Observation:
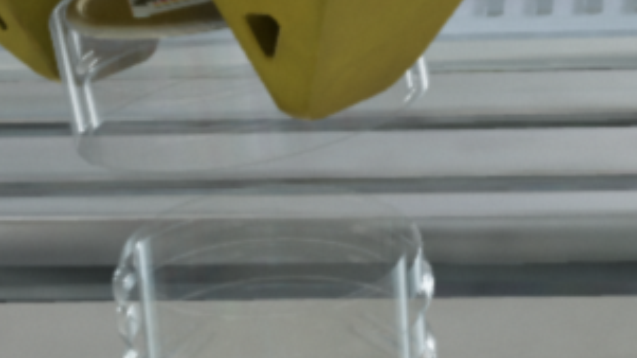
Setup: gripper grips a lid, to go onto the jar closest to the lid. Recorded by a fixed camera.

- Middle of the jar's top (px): (269,247)
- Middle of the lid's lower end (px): (251,110)
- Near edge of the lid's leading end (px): (253,166)
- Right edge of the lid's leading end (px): (429,75)
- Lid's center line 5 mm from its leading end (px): (242,66)
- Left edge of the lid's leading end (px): (76,145)
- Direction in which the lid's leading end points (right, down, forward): [0.21, 0.93, 0.32]
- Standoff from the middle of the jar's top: 15.5 mm
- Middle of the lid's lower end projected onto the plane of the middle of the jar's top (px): (262,240)
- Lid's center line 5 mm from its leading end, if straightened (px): (248,67)
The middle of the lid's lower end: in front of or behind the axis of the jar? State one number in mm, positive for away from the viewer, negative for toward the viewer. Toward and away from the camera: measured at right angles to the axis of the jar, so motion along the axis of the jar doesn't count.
+1.9
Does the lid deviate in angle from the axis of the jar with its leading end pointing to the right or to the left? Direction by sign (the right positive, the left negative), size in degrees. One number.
+7
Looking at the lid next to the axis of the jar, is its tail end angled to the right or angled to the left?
Left
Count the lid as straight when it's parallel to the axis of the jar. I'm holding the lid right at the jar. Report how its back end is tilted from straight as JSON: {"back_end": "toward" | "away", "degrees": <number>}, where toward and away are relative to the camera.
{"back_end": "away", "degrees": 7}
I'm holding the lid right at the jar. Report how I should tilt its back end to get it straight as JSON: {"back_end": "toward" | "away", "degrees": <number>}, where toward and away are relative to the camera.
{"back_end": "toward", "degrees": 7}
